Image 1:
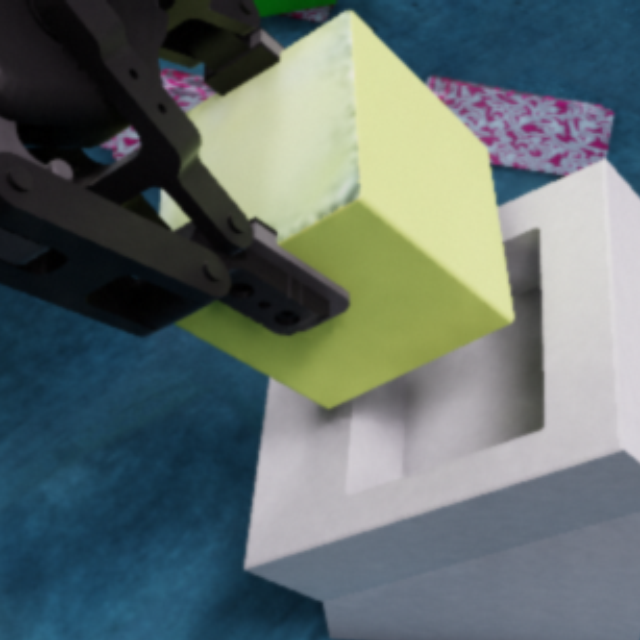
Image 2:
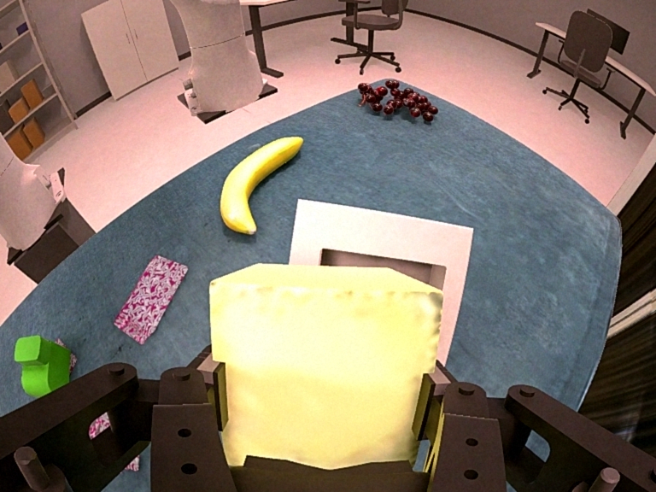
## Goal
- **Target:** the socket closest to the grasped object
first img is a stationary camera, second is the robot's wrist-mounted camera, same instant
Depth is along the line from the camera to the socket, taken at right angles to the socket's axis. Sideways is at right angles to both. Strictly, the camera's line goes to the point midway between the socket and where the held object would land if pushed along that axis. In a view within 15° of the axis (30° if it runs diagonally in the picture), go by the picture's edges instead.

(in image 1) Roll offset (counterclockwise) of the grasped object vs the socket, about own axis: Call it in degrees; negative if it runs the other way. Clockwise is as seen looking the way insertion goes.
6
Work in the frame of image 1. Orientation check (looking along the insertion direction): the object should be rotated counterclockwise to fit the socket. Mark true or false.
False
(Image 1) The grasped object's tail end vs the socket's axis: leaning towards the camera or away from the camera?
Towards
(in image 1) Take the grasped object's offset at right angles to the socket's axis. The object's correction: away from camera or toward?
Toward the camera.
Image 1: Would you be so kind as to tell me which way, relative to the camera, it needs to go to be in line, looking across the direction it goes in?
Toward the camera
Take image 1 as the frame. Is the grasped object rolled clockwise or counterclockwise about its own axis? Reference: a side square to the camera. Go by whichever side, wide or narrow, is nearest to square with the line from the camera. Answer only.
Clockwise
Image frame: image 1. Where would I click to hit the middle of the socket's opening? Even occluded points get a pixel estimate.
(443, 359)
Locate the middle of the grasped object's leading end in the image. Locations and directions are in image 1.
(410, 277)
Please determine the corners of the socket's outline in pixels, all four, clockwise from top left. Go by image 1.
(361, 302), (540, 225), (545, 429), (344, 496)
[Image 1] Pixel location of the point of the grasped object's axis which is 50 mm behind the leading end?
(302, 194)
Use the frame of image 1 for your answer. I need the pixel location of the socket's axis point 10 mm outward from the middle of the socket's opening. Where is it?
(423, 344)
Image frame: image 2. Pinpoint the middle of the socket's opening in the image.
(375, 320)
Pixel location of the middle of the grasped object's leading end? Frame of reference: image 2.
(320, 330)
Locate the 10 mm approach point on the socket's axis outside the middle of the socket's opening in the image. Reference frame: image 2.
(377, 325)
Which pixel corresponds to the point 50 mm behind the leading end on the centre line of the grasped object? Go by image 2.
(321, 371)
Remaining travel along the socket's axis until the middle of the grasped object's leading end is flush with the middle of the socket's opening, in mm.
8.7 mm
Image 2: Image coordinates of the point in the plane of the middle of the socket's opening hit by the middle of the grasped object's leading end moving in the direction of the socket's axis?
(321, 325)
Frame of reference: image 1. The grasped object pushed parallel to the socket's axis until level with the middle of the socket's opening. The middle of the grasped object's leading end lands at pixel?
(427, 290)
